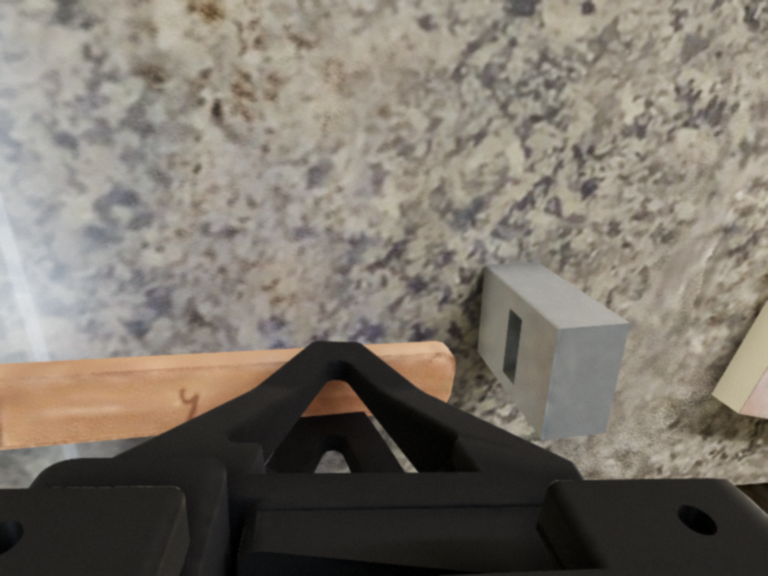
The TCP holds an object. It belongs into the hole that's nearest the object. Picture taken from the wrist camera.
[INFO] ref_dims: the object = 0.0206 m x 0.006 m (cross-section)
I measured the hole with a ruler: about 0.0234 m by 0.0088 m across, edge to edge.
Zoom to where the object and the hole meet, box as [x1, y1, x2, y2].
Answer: [280, 180, 560, 460]
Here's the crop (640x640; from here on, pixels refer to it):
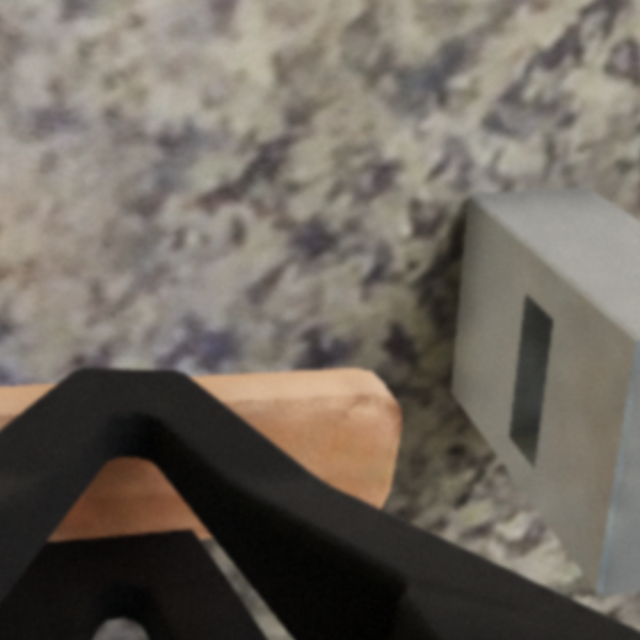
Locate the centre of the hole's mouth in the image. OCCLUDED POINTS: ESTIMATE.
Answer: (530, 381)
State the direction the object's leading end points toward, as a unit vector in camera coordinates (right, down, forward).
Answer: [0.96, -0.02, 0.26]
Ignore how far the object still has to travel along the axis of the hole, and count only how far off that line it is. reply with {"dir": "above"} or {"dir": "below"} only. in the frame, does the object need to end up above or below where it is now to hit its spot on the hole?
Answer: {"dir": "above"}
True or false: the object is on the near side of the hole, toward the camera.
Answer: True
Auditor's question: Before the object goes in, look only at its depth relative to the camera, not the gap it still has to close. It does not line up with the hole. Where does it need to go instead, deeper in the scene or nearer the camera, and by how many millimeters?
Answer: Deeper in the scene, 3.1 mm
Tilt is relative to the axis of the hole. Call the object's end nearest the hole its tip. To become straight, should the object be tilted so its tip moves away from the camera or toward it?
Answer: It should be tilted so its tip moves toward the camera.
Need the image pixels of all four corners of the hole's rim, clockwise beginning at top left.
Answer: (525, 293), (553, 319), (534, 469), (509, 436)
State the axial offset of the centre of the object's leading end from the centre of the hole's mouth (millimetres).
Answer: 22.5 mm
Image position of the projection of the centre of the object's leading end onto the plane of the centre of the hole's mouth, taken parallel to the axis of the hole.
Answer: (546, 429)
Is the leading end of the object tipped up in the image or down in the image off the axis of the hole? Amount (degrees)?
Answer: Down, 1.3°
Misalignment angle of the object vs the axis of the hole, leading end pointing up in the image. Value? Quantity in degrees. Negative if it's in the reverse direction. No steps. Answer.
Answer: -1.3
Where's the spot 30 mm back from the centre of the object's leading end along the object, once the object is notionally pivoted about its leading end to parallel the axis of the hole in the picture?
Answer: (162, 466)
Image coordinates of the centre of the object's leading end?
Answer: (387, 444)
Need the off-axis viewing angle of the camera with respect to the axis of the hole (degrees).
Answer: 65.9°
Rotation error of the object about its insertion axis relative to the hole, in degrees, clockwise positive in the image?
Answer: +3.3
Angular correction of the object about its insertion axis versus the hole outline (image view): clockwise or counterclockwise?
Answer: counterclockwise
